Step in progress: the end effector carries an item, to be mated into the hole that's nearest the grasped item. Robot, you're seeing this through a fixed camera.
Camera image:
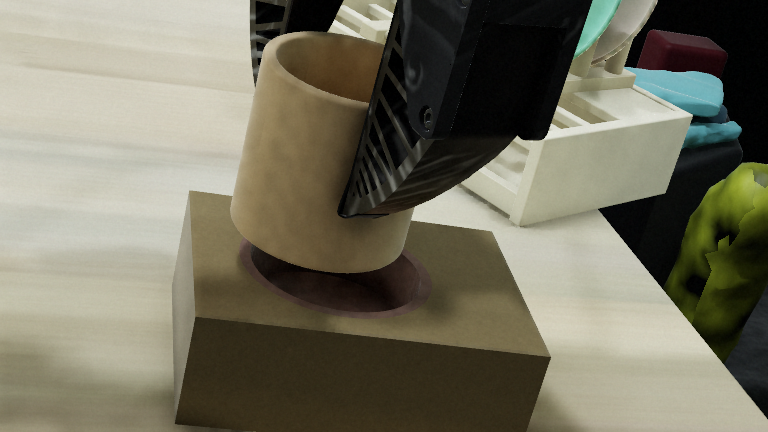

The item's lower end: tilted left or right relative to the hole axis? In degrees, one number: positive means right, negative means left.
-0.7
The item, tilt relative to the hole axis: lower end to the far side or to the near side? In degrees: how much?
far side, 1.5 degrees
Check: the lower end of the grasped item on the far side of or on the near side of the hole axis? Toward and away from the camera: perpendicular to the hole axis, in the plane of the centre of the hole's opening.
near side
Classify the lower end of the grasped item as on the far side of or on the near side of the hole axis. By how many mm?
near side, 9.0 mm
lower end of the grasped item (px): (317, 226)
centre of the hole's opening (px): (336, 265)
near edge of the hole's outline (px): (327, 307)
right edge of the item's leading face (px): (403, 248)
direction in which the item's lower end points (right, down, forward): [-0.23, 0.86, 0.45]
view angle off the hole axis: 62.2 degrees
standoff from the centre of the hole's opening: 17.0 mm
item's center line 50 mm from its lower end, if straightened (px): (349, 86)
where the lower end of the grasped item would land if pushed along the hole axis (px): (306, 271)
